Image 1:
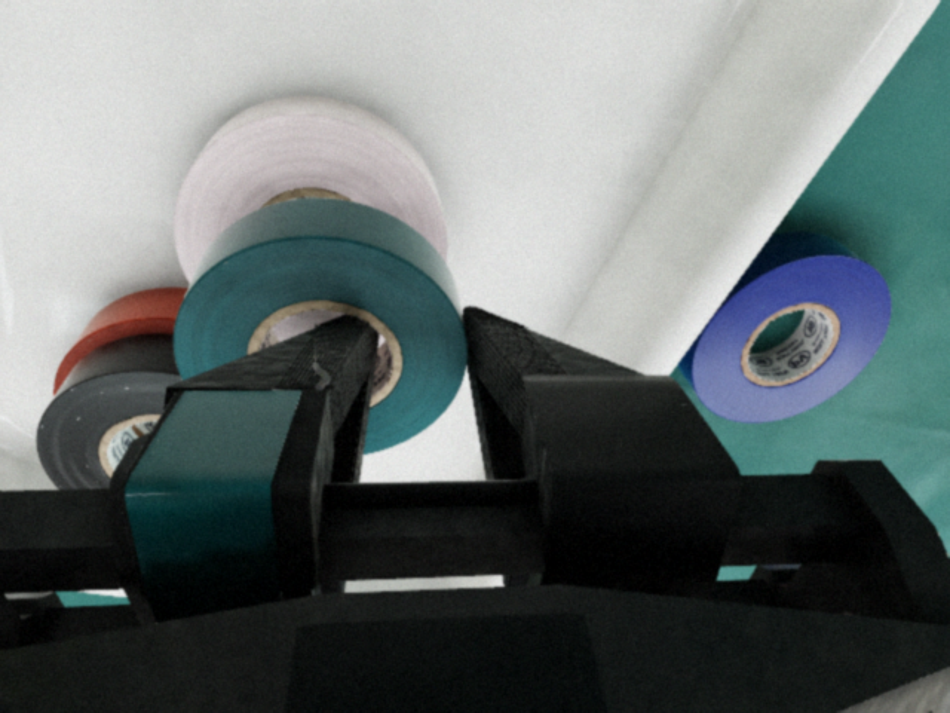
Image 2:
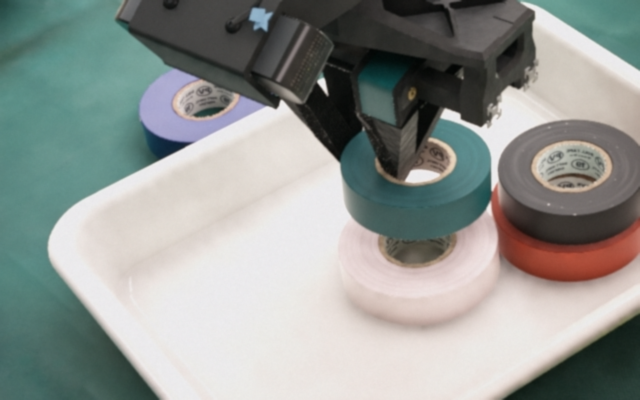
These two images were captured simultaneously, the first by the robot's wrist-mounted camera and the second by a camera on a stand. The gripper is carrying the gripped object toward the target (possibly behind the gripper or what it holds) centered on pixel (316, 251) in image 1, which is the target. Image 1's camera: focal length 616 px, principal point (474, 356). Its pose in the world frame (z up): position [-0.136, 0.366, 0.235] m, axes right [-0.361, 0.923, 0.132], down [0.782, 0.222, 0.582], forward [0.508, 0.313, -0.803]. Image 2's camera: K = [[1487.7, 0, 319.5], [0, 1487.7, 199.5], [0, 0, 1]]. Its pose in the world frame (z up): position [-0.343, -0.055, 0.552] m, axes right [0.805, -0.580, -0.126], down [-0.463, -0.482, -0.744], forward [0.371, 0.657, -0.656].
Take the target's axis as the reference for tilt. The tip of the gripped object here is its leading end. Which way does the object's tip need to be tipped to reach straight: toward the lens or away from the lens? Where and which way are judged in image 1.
Away from the lens, by 4°.
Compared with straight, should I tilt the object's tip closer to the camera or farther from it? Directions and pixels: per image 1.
Farther from the camera.
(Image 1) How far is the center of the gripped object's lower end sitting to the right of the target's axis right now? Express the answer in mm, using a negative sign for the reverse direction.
6.5
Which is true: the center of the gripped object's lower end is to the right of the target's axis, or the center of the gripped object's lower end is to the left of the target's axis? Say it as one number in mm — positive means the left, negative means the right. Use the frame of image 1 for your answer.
-6.5
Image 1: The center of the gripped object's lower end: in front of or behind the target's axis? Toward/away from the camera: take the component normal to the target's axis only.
behind
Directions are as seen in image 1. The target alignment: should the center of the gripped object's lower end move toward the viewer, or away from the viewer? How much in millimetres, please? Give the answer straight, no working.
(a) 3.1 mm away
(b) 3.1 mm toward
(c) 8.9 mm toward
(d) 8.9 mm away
c
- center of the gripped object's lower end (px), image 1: (331, 318)
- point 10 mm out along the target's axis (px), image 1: (313, 267)
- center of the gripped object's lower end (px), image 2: (417, 192)
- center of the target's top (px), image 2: (417, 239)
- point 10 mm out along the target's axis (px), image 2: (415, 224)
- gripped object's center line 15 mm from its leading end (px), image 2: (415, 166)
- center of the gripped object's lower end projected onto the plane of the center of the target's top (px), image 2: (420, 224)
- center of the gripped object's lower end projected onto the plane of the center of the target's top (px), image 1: (335, 282)
